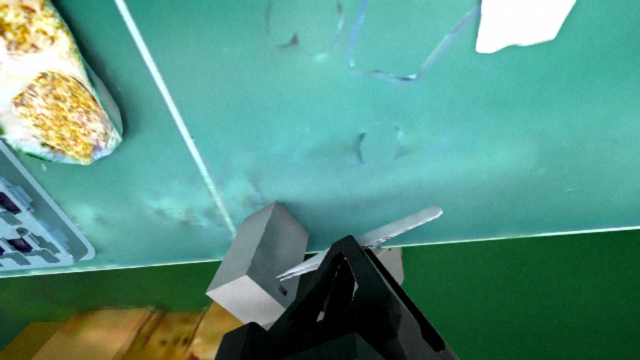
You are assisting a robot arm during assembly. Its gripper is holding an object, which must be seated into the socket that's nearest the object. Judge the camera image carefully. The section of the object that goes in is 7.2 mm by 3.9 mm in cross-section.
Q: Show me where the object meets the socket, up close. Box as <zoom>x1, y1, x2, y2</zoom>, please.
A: <zoom>230, 220, 330, 320</zoom>
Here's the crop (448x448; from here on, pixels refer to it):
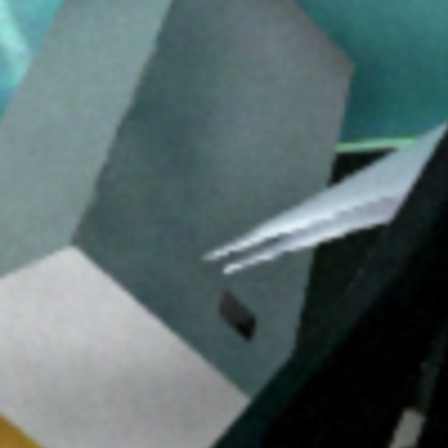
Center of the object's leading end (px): x=214, y=264
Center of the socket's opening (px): x=237, y=315
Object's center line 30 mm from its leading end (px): x=371, y=196
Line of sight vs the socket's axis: 51°
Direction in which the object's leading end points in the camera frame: [-0.81, 0.46, 0.37]
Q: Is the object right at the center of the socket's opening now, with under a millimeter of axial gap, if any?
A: No
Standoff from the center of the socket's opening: 3.0 mm
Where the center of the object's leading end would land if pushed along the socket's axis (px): x=200, y=270
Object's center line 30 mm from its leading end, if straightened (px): x=370, y=199
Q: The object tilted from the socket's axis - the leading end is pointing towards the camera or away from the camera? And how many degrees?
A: Towards, 1°
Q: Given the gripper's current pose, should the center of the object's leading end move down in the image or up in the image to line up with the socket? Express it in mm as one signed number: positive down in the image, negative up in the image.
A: 8.3
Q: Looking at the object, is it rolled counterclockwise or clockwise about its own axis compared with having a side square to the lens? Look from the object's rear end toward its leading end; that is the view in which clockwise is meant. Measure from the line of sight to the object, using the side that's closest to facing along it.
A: Clockwise
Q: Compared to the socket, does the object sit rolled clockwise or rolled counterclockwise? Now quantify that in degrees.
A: Hard to tell from this view: somewhere between 8° clockwise and 27° counterclockwise. A closer look or another angle would help.
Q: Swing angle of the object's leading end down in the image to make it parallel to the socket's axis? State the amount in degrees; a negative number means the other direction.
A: -1
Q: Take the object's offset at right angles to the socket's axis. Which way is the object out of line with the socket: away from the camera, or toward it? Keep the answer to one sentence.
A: It is out of line toward the camera.
